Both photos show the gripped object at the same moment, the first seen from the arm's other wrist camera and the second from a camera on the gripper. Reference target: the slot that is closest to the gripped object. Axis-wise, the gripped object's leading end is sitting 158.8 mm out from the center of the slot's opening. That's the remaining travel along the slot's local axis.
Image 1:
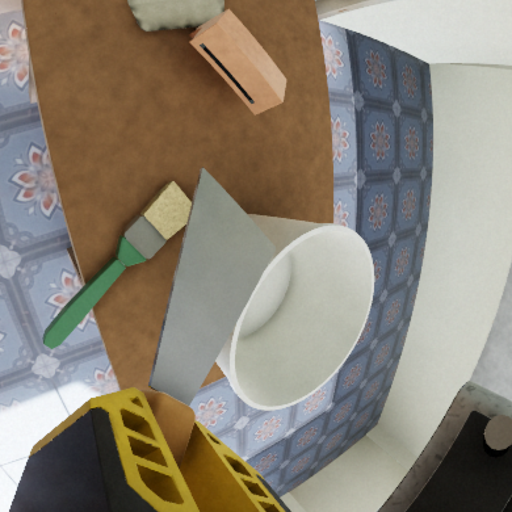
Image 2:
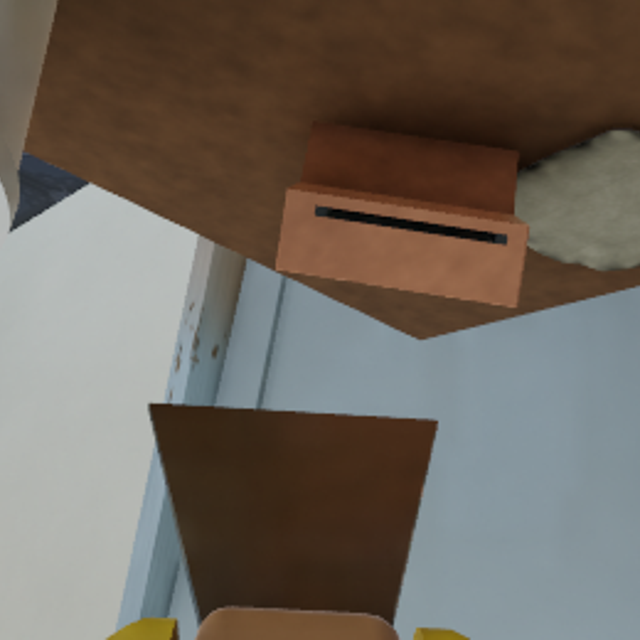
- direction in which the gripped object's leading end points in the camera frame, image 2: [-0.04, -0.04, 1.00]
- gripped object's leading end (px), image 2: [294, 415]
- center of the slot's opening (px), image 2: [410, 225]
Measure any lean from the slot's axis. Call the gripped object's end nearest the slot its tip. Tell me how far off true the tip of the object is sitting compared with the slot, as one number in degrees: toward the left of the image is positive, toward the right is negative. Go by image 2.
5.8°
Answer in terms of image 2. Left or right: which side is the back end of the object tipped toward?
Right
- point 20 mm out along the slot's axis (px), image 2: [411, 230]
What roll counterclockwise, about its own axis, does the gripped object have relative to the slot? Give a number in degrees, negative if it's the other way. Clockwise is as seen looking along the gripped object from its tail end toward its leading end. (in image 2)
4.3
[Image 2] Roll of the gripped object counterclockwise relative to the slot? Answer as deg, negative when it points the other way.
4.3
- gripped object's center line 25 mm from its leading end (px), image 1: [228, 245]
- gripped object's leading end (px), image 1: [242, 210]
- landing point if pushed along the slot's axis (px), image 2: [337, 297]
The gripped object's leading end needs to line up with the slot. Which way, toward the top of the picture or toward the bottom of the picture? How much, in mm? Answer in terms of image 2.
27.1 mm up
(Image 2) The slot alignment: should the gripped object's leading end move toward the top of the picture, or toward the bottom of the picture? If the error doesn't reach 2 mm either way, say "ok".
up
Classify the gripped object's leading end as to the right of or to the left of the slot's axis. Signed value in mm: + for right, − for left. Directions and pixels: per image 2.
-27.0
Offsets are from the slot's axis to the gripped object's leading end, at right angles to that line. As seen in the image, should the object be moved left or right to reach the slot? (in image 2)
Right
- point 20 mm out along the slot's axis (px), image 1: [223, 83]
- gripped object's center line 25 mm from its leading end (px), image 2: [293, 452]
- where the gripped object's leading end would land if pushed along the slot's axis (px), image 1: [273, 78]
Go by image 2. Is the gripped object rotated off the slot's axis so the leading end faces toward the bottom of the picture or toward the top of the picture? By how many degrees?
0.5° up
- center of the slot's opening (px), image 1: [228, 74]
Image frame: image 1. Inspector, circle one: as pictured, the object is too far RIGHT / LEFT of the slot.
Right
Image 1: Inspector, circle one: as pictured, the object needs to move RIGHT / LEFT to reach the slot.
Left
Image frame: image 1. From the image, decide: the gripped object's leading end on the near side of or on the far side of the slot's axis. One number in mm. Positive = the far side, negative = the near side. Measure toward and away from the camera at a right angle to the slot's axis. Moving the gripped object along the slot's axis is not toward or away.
-11.0
